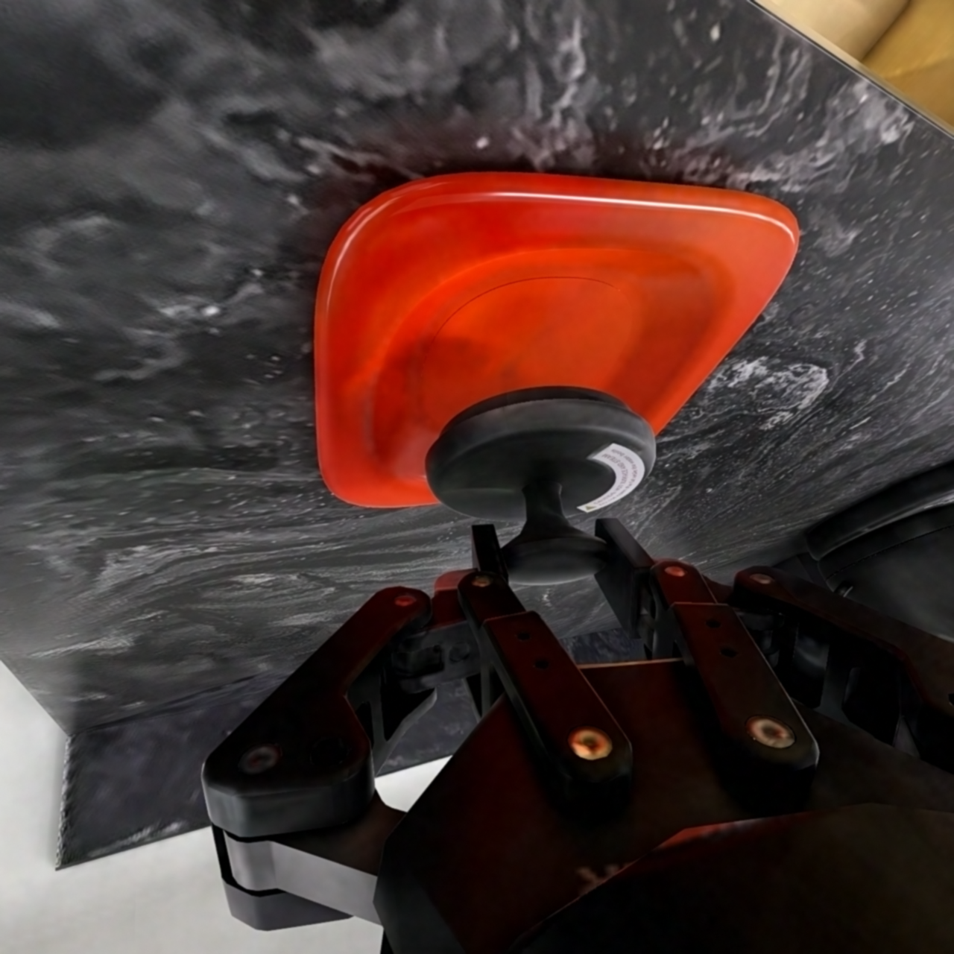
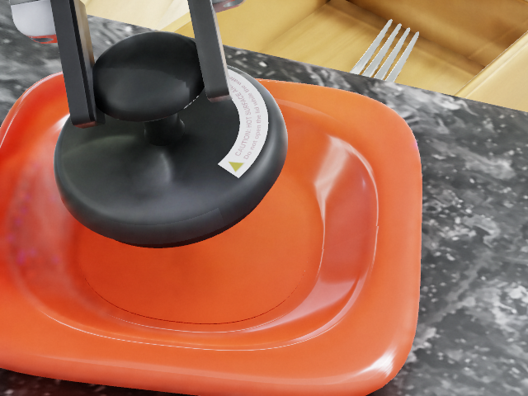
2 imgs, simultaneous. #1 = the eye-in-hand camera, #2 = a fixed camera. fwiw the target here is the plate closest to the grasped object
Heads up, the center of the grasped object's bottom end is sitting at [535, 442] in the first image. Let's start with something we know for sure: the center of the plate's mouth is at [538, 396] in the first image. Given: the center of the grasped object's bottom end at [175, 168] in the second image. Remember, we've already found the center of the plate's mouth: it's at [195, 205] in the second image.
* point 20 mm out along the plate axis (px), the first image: [557, 442]
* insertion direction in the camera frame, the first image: [-0.27, -0.84, 0.47]
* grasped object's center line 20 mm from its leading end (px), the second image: [162, 124]
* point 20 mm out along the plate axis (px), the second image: [196, 160]
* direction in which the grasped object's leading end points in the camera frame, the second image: [0.15, 0.66, 0.74]
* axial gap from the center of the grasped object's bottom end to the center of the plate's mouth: 18 mm
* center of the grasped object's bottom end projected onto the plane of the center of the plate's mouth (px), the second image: [175, 208]
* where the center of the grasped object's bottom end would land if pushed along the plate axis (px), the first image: [519, 402]
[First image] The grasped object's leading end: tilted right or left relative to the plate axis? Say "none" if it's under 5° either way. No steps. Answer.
right
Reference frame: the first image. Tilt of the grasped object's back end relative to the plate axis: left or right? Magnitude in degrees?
12° left
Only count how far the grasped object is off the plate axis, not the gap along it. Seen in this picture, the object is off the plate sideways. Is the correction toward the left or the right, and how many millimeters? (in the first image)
Toward the right, 7 mm
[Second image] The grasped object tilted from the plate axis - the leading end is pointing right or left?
right
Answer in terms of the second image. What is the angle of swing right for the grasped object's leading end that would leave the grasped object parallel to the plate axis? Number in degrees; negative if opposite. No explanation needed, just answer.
-11
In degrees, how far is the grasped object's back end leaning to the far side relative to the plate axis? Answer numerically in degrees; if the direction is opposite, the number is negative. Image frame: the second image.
-5
